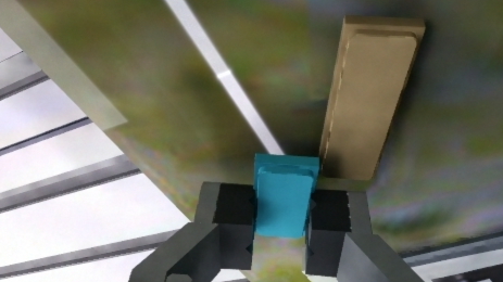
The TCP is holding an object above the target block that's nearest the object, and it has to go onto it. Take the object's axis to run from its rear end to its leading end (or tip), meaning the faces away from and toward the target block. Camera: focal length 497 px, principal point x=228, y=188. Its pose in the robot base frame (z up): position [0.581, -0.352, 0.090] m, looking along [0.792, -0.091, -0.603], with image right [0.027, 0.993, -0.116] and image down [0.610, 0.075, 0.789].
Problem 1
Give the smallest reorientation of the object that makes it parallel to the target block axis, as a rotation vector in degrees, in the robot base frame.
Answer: [1, -1, 0]

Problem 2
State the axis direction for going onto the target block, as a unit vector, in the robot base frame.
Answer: [0.00, 0.00, -1.00]

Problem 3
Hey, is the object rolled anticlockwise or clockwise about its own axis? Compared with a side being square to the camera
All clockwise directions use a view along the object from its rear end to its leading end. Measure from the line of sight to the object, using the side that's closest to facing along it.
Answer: Clockwise

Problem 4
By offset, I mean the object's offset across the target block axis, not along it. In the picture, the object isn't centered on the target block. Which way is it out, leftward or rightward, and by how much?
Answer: Leftward, 20 mm

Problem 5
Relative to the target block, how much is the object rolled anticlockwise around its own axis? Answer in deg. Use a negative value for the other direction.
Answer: 0

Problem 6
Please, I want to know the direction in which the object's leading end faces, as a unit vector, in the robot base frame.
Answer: [-0.01, -0.01, -1.00]

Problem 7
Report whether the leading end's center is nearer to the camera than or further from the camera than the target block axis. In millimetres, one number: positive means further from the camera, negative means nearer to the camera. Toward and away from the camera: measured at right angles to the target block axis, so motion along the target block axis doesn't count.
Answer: 23

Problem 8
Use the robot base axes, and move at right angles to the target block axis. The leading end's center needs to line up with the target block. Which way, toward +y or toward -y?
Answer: +y

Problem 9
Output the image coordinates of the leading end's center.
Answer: x=282, y=193

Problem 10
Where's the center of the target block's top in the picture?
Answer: x=362, y=119

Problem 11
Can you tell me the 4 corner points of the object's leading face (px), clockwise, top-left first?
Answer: x=255, y=152, x=319, y=157, x=305, y=226, x=252, y=222

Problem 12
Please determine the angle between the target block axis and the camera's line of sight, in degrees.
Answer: 45

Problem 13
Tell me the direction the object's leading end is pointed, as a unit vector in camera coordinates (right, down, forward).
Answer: [0.10, -0.80, 0.60]

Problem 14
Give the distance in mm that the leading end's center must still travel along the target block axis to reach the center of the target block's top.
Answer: 4 mm

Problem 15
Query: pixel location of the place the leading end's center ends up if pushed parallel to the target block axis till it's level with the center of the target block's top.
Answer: x=283, y=181
